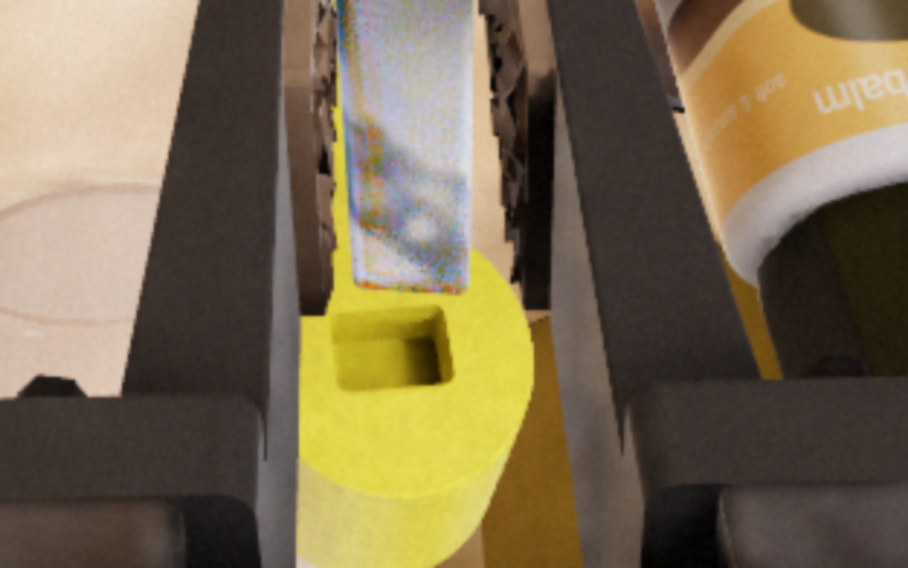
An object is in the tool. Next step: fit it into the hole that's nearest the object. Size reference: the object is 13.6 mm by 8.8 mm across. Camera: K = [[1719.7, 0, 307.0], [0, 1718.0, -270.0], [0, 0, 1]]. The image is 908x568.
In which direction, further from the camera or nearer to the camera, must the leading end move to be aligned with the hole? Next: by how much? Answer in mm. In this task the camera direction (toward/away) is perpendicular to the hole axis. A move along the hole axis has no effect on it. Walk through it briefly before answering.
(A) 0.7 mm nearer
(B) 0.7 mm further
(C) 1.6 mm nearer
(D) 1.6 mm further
Leading end at (412, 263), hole at (391, 347)
Gap along the axis ≈ 27.8 mm
Pushed straight in, it lands at (389, 359)
Its miss has a component of 11.6 px nearer to the camera
Scale that way ≈ 7.46 px/mm
Offset = 11.6 / 7.46 = 1.6 mm
Final answer: D

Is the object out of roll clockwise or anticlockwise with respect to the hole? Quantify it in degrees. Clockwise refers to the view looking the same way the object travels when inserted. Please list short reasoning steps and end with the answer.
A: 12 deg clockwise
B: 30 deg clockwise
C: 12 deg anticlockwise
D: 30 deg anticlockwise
Across its leading end, its midline runs from (354, 260) to (470, 267)
Matched to the hole, that would run from (355, 270) to (469, 256)
So it's rolled about 12° clockwise
Final answer: A

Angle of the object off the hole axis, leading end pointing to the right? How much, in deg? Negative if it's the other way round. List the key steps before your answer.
Leading end at (412, 263)
30 mm back along its center line: (408, 101)
If it were straight, that would be at (442, 135)
The difference has a component of 41.2 px to the left
At about 9.53 px/mm, that's 41.2 / 9.53 = 4.3 mm
Its rear end leans asin(4.3 / 30) = 8° that way, so its leading end points to the right
Final answer: +8

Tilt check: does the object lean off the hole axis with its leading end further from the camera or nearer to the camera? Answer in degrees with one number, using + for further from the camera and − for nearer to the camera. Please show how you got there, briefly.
If it were straight, the object would be seen about 26° from end-on
It's seen about 33° from end-on
Its rear end leans 33 - 26 = 7° further from the camera, so its leading end points nearer to the camera
Final answer: -7

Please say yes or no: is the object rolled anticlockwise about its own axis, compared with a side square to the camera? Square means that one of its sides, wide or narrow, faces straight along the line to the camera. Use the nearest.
No
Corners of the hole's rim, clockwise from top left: (328, 313), (443, 304), (456, 383), (338, 393)
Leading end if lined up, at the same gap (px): (414, 251)
